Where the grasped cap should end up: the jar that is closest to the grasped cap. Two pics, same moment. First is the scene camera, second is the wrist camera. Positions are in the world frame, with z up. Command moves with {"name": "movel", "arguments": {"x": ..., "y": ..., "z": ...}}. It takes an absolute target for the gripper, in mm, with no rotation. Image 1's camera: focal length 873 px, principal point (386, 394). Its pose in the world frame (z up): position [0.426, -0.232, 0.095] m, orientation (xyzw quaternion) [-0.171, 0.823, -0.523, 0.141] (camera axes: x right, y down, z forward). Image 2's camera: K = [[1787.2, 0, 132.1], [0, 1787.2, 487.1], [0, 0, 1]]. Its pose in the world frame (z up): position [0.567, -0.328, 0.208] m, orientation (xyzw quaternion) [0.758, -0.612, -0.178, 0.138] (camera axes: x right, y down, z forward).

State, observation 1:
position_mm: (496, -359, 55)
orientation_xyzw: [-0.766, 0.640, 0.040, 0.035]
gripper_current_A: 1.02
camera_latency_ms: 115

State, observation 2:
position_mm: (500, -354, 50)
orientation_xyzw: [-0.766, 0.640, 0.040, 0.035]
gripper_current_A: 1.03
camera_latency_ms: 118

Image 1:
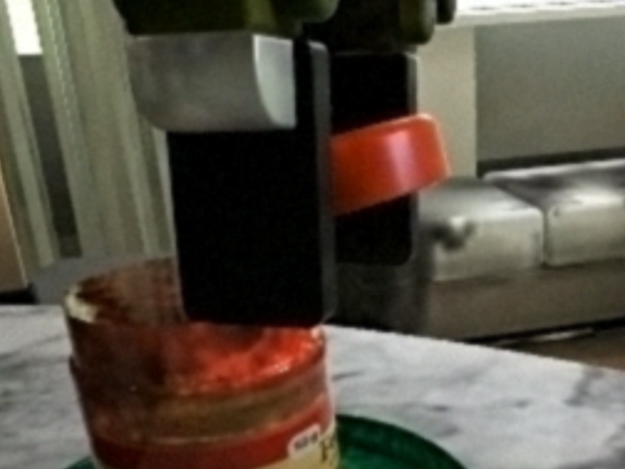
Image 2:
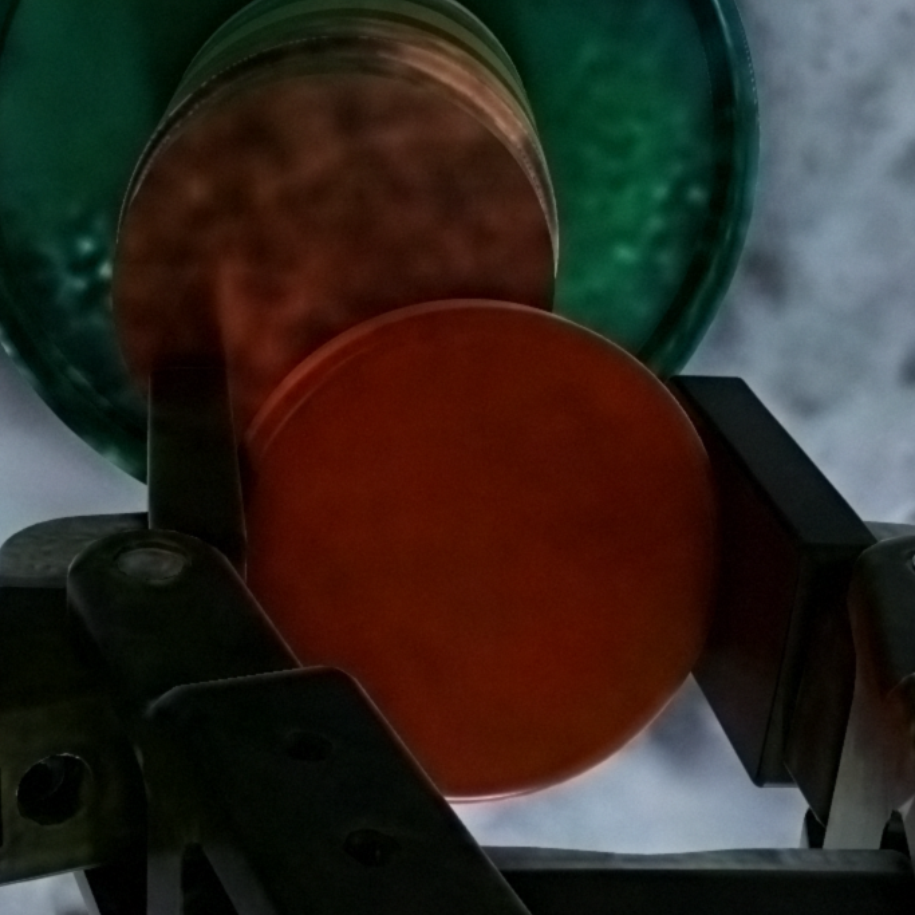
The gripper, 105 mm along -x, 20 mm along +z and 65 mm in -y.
{"name": "movel", "arguments": {"x": 395, "y": -419, "z": 70}}
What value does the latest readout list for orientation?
[-0.766, 0.640, 0.040, 0.035]
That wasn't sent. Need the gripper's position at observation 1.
(496, -359, 55)
